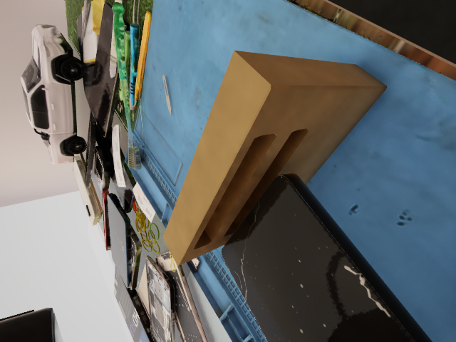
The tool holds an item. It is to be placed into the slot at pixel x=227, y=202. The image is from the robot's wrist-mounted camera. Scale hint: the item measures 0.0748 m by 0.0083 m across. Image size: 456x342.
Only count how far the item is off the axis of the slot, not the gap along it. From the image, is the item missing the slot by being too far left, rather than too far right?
No
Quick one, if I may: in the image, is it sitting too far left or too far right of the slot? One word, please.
right
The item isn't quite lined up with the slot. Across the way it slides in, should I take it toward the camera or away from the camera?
toward
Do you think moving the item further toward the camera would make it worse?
No
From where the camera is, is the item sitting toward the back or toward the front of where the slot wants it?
back
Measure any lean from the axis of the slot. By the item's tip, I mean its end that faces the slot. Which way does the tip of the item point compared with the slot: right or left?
Right
